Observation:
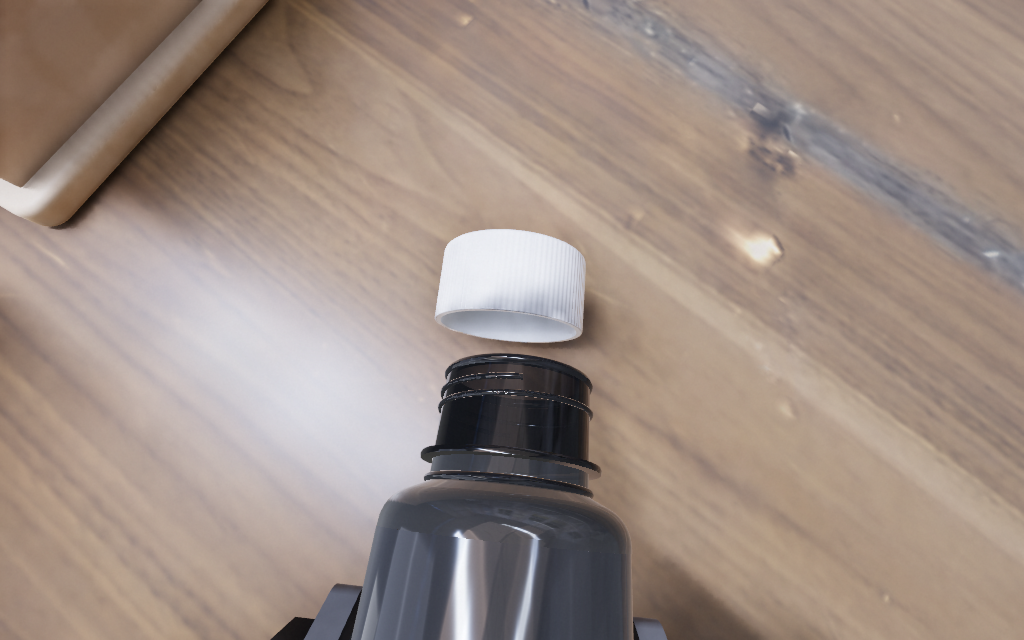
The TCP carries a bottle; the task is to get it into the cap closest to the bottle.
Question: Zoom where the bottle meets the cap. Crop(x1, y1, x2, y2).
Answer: crop(300, 130, 800, 630)
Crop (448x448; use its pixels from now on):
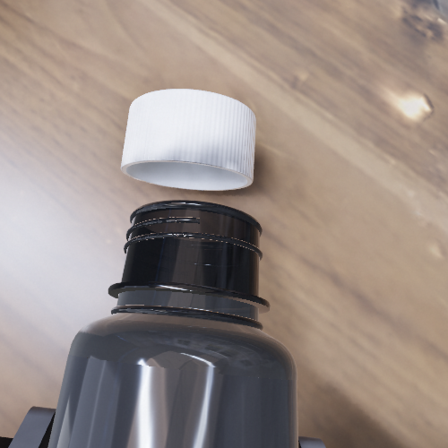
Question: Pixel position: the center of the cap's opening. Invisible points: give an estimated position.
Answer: (186, 177)
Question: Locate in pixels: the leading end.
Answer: (195, 223)
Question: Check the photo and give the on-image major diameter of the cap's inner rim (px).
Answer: 122
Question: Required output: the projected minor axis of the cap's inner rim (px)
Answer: 26
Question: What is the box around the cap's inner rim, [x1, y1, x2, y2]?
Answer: [126, 161, 248, 189]
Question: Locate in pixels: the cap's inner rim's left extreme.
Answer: (126, 171)
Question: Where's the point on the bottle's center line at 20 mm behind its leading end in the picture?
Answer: (187, 308)
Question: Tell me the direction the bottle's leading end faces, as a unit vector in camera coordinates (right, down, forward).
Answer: [0.10, -0.88, 0.46]
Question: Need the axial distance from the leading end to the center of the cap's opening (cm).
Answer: 1.3
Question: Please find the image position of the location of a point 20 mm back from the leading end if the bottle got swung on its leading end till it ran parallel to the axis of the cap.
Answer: (187, 308)
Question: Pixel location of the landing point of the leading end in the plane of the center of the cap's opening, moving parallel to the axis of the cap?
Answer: (200, 172)
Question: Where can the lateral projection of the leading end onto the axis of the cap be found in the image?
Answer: (181, 225)
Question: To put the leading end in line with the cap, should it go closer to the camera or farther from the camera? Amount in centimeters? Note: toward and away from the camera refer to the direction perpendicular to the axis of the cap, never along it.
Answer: 0.8 cm farther
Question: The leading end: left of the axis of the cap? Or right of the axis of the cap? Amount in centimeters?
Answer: 0.4 cm right
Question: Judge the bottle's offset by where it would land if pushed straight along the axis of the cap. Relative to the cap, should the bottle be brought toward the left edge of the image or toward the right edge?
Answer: It should be brought toward the left edge.
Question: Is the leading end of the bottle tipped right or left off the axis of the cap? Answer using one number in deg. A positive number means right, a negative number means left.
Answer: 0
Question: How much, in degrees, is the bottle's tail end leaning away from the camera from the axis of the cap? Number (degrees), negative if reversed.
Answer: -14
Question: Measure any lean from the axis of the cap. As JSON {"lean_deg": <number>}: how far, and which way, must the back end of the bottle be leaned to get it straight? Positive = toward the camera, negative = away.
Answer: {"lean_deg": -14}
